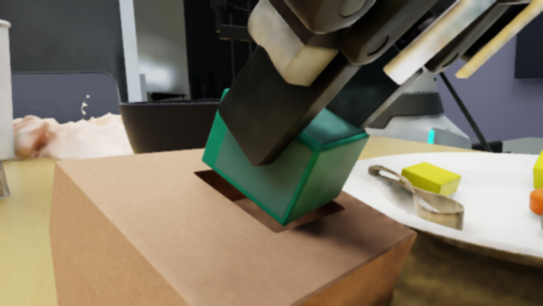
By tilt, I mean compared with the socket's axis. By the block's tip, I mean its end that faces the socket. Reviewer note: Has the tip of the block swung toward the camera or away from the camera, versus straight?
The tip has swung 6.3° away from the camera.
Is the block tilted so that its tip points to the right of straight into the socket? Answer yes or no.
no
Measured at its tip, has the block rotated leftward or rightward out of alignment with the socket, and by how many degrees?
Leftward, 6.0°
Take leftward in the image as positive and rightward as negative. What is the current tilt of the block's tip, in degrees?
6.0°
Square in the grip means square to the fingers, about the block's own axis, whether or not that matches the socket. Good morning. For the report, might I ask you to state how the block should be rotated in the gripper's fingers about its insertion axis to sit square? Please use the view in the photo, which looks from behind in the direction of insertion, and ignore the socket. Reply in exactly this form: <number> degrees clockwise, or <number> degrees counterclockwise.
5.4 degrees clockwise
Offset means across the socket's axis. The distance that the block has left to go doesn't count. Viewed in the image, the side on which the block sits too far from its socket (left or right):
Left
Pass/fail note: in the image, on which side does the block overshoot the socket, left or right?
Left
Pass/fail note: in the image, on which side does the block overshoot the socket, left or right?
Left
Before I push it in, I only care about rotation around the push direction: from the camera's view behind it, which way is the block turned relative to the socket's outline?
Counterclockwise
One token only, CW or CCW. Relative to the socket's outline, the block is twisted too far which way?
CCW
